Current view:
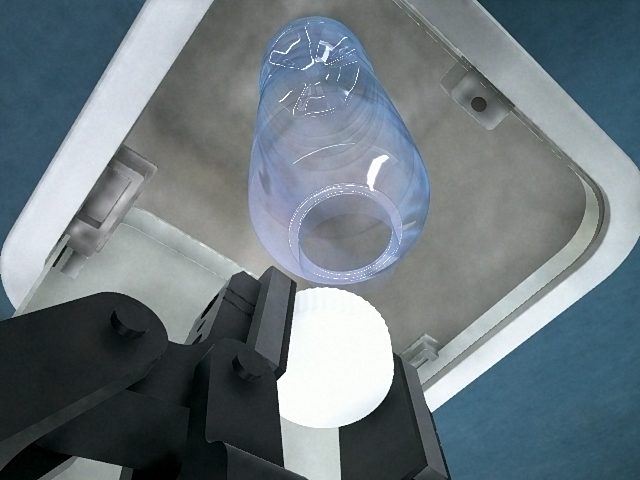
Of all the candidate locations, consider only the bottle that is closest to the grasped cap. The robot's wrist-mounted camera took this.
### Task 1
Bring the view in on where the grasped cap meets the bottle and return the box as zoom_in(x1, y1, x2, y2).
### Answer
zoom_in(90, 50, 450, 410)
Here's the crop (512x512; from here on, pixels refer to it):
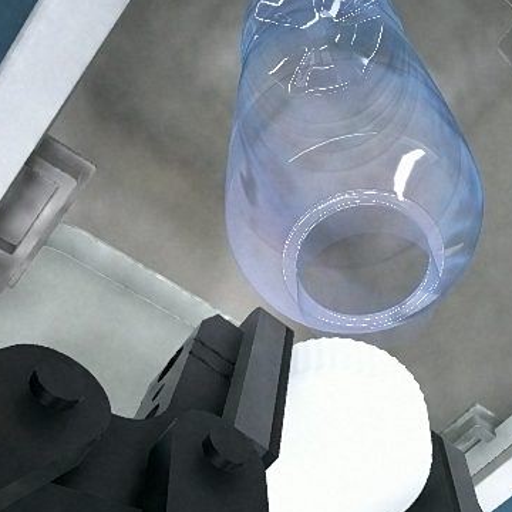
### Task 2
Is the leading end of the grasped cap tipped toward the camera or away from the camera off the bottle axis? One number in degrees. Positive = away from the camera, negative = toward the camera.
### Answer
11
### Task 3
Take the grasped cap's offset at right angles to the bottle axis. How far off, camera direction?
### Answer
13 mm too far from the camera.
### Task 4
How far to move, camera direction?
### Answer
13 mm toward the camera.
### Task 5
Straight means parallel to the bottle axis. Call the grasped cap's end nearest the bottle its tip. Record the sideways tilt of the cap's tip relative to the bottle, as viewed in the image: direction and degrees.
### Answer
Right, 3°
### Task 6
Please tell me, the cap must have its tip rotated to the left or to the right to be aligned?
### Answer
To the left.
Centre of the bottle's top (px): (363, 265)
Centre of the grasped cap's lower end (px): (332, 420)
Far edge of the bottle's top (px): (371, 330)
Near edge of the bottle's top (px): (354, 191)
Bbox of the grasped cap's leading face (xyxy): [237, 336, 426, 497]
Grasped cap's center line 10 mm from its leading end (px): (331, 457)
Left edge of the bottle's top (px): (281, 277)
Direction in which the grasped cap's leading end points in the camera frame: [0.01, -0.38, 0.93]
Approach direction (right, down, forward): [-0.06, -0.54, 0.84]
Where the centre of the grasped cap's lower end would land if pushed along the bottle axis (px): (322, 326)
